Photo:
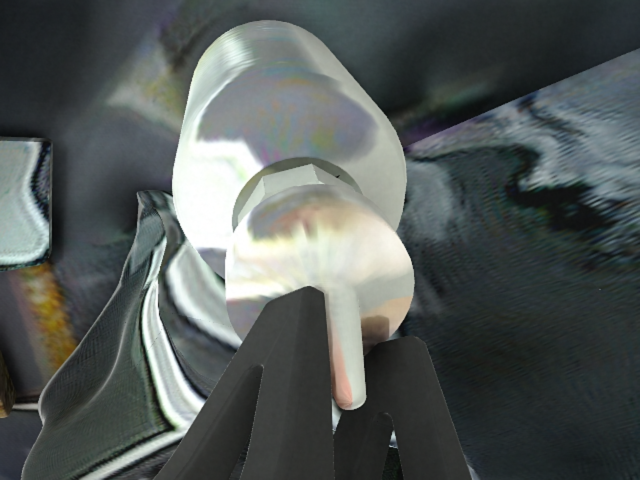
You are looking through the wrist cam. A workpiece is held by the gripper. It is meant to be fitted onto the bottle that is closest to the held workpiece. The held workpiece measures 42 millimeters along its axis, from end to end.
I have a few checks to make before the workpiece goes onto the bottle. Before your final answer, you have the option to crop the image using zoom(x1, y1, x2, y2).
zoom(170, 110, 540, 480)
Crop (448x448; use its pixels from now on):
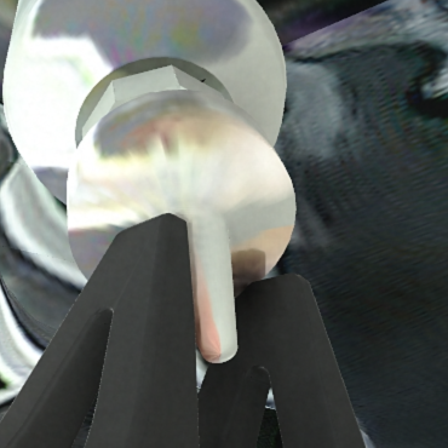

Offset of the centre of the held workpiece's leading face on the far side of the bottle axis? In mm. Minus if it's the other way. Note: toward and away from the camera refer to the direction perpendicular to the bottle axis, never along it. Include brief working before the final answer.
Leading end at (172, 184), bottle at (164, 159)
Gap along the axis ≈ 14.1 mm
Pushed straight on, it lands at (163, 147)
Its miss has a component of 12.4 px toward the camera
Scale that way ≈ 4.46 px/mm
Offset = 12.4 / 4.46 = 2.8 mm
Answer: -2.8

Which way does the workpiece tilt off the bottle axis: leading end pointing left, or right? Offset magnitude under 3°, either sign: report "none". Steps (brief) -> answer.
Leading end at (172, 184)
30 mm back along its center line: (204, 294)
If it were straight, that would be at (201, 294)
The difference has a component of 2.1 px right
At about 7.16 px/mm, that's 2.1 / 7.16 = 0.3 mm
Its rear end leans asin(0.3 / 30) = 1° that way, so its leading end points left
Answer: none

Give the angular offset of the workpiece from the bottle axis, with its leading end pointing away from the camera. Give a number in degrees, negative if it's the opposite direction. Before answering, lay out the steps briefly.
If it were straight, the workpiece would be seen about 32° from end-on
It's seen about 32° from end-on
Its rear end leans 32 - 32 = 0°
Answer: 0
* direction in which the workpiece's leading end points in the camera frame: [-0.16, -0.48, 0.87]
